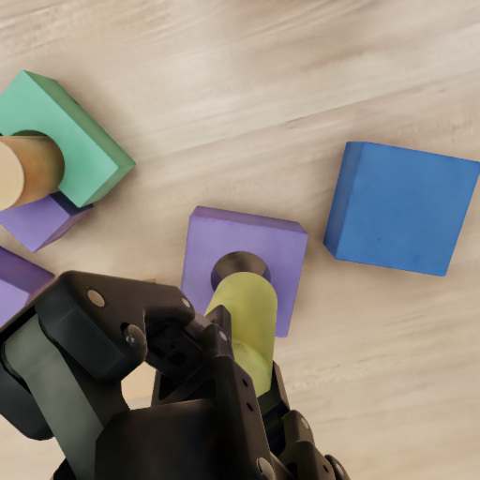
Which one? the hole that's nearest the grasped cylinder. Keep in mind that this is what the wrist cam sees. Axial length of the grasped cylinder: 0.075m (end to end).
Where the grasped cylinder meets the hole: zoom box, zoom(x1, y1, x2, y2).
zoom(130, 210, 310, 390)
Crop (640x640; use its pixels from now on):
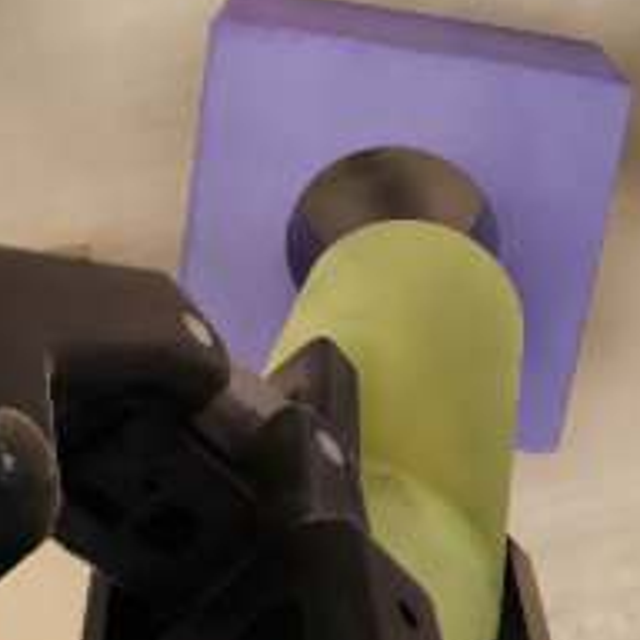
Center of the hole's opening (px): (392, 248)
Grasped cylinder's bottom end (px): (410, 322)
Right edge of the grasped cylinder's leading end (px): (523, 328)
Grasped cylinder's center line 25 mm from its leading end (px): (392, 394)
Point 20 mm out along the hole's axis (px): (392, 291)
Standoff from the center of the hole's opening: 19.8 mm
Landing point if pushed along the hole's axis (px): (409, 277)
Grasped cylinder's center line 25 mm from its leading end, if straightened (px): (412, 391)
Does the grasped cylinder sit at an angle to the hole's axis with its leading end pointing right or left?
Right
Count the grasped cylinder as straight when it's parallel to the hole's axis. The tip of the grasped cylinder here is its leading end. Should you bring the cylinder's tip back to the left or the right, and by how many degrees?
The left, 7.0°
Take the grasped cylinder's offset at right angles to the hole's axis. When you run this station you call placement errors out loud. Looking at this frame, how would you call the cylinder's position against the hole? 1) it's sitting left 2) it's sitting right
2
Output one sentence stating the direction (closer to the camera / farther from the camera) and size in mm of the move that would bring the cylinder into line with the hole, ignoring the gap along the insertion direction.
Move it 5.9 mm closer to the camera.
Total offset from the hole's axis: 6.6 mm
